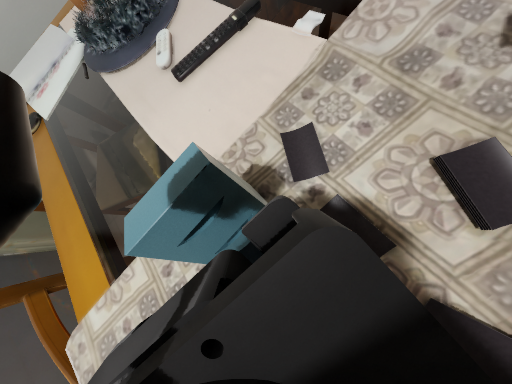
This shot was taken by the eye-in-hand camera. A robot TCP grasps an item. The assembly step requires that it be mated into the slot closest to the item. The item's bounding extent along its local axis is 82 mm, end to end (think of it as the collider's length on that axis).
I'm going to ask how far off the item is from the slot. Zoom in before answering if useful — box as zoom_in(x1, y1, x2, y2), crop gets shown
zoom_in(190, 180, 290, 280)
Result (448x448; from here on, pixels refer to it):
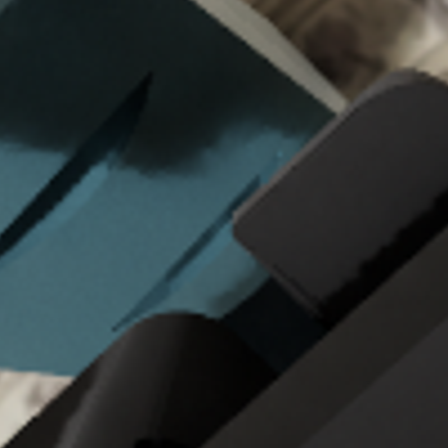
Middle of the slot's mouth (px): [208, 246]
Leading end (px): [268, 265]
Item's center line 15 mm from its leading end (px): [301, 319]
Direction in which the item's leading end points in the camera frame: [-0.45, -0.46, 0.76]
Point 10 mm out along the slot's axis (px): [230, 280]
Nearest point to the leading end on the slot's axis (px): [238, 291]
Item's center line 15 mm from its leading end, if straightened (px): [308, 321]
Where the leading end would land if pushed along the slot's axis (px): [237, 221]

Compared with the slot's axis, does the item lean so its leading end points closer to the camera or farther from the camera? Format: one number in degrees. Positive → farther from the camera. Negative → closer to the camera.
8

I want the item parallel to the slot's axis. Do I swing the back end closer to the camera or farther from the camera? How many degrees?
8 degrees farther

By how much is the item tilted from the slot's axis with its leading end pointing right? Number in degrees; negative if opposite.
3

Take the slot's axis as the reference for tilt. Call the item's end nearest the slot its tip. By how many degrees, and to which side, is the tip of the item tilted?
3° to the right

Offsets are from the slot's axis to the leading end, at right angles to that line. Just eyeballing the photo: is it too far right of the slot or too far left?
It's too far right.
